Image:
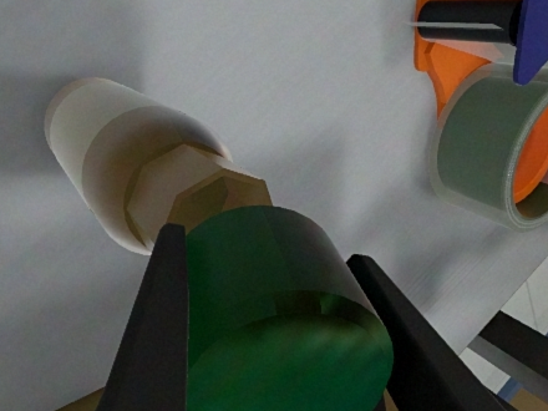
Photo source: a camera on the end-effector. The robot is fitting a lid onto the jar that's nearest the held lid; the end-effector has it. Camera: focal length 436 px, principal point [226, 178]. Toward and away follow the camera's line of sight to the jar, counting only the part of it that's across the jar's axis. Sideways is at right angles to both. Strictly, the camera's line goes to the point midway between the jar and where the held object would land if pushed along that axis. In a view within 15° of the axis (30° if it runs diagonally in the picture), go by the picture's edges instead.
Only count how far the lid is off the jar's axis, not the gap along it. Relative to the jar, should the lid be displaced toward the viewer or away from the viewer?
Toward the viewer
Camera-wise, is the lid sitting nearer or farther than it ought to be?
farther
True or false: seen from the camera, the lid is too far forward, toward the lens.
False
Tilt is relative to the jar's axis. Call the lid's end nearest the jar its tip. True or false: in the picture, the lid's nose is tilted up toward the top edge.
True
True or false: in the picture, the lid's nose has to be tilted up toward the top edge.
False
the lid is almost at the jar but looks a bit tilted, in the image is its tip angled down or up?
its tip is angled up.
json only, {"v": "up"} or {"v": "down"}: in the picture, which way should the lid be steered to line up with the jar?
{"v": "up"}
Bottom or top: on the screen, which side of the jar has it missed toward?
bottom
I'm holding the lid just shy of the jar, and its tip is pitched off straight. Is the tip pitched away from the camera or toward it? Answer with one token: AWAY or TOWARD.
AWAY
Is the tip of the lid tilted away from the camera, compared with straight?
Yes
